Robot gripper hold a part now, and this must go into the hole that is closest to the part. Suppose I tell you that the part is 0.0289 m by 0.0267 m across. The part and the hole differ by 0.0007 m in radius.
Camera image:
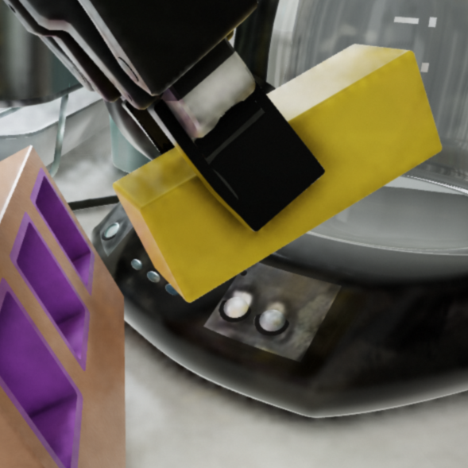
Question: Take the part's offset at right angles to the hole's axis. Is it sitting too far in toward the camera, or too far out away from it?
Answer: Too far out away from it
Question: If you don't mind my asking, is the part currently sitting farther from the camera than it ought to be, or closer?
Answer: farther
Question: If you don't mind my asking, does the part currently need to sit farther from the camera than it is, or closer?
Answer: closer
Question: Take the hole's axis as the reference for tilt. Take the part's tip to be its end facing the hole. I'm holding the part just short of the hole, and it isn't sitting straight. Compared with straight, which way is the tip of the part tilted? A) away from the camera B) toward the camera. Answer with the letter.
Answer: B
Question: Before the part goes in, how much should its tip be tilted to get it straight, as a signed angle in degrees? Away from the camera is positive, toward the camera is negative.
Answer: +15°
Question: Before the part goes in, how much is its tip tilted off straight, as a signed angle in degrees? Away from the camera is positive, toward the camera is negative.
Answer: -15°
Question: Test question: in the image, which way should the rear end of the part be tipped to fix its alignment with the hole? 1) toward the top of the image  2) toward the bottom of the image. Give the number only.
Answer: 2
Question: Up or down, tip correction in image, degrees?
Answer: Up 4°
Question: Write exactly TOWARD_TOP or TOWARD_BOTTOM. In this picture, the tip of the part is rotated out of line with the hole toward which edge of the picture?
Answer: TOWARD_BOTTOM
